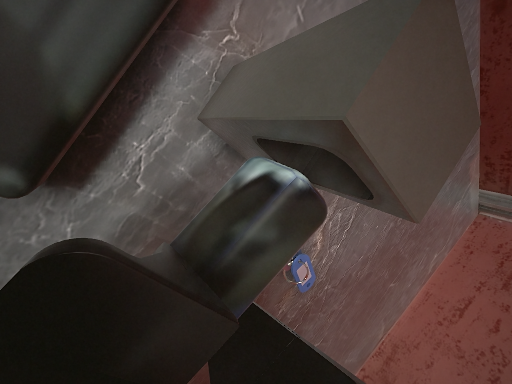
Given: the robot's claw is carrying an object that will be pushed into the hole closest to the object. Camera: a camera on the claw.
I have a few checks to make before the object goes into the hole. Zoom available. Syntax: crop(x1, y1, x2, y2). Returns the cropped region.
crop(140, 30, 440, 330)
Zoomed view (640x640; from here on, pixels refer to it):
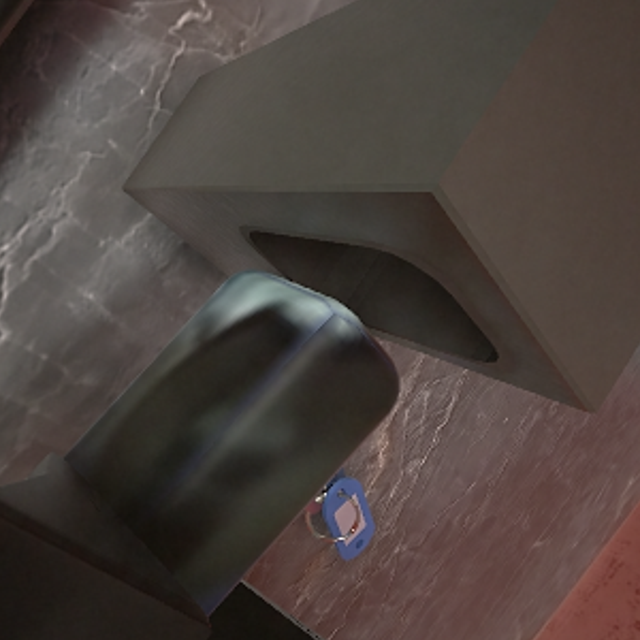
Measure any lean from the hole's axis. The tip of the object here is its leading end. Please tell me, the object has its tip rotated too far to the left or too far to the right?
Too far to the right.
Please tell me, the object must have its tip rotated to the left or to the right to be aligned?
To the left.
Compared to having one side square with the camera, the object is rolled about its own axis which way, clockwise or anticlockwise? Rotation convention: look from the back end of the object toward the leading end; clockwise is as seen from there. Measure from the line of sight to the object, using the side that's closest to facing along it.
clockwise
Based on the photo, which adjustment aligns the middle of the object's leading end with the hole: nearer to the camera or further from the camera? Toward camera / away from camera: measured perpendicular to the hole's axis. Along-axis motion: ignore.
nearer
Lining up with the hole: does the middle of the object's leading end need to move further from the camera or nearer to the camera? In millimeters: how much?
nearer, 8.9 mm
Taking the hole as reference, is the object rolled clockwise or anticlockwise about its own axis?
anticlockwise
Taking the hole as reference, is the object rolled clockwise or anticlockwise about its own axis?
anticlockwise
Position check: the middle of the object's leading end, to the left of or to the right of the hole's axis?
left
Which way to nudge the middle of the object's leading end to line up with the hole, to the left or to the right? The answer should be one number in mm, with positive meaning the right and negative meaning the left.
3.1
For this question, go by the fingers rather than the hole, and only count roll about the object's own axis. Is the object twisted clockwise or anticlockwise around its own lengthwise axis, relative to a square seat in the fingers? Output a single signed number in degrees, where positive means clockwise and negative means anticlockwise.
1.8
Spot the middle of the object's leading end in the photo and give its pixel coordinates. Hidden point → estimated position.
[324, 311]
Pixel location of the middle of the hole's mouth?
[357, 291]
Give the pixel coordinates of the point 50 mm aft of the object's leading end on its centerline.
[156, 496]
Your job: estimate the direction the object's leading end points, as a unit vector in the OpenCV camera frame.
[0.67, -0.74, 0.03]
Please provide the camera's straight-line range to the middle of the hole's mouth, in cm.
9.3 cm
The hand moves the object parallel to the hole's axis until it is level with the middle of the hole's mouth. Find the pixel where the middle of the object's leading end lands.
[337, 292]
